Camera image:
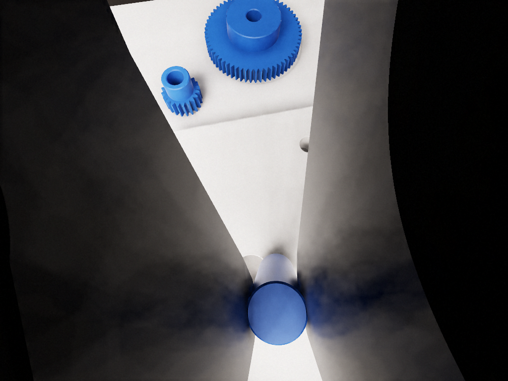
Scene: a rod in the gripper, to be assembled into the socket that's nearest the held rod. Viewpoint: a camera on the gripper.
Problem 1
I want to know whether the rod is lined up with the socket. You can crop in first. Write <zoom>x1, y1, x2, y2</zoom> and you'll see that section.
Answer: <zoom>210, 230, 340, 360</zoom>
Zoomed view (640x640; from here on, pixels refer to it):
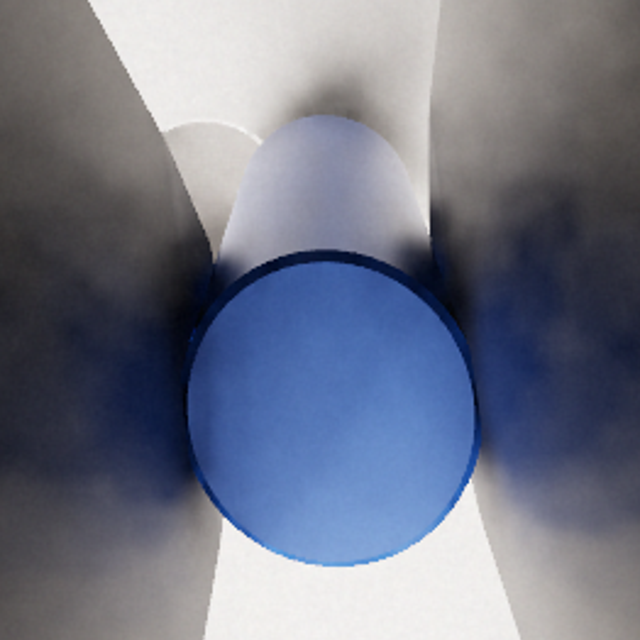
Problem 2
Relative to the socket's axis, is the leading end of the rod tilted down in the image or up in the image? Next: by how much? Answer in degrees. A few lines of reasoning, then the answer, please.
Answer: Leading end at (326, 202)
30 mm back along its center line: (327, 298)
If it were straight, that would be at (372, 229)
The difference has a component of 69.9 px down in the image
At about 15.42 px/mm, that's 69.9 / 15.42 = 4.5 mm
Its tail end leans asin(4.5 / 30) = 9° that way, so its leading end points up in the image
So: Up, 9°
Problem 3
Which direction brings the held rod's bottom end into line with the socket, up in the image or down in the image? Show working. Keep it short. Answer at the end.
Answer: Leading end at (326, 202), socket at (205, 211)
Gap along the axis ≈ 3.6 mm
Pushed straight in, it lands at (321, 200)
Its miss has a component of 11.0 px up in the image
Scale that way ≈ 10.97 px/mm
Offset = 11.0 / 10.97 = 1.0 mm
So: Down
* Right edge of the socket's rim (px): (293, 211)
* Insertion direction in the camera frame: [-0.02, 0.25, 0.97]
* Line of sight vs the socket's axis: 4°
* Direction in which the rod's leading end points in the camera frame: [0.08, 0.10, 0.99]
